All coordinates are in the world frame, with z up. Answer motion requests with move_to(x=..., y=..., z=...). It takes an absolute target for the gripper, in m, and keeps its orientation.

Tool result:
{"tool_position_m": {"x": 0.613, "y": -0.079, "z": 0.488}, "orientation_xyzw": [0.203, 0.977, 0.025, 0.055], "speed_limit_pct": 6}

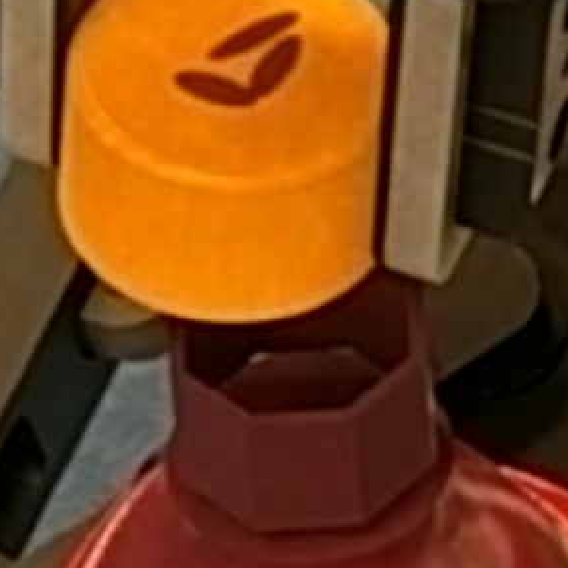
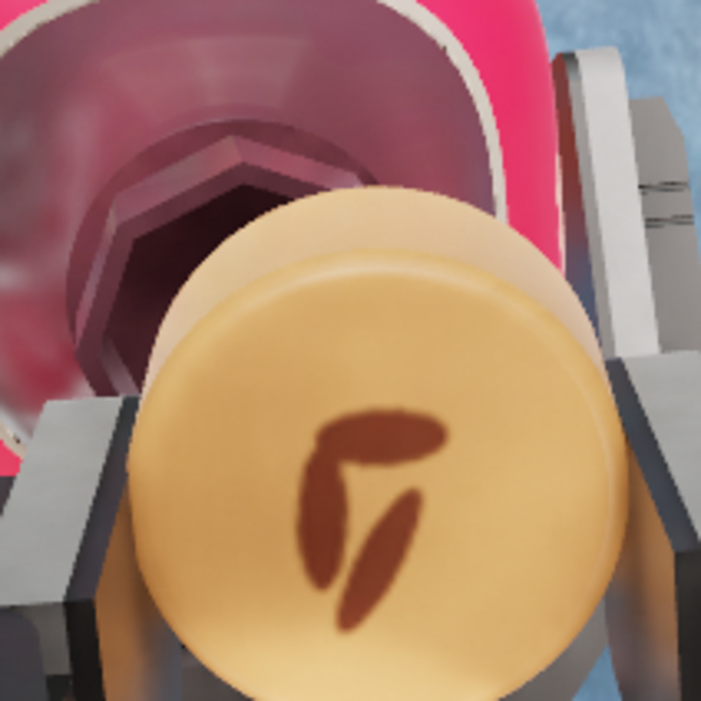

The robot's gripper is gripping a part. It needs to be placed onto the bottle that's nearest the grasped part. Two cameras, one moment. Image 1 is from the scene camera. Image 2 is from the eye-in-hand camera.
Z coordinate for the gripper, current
0.488 m
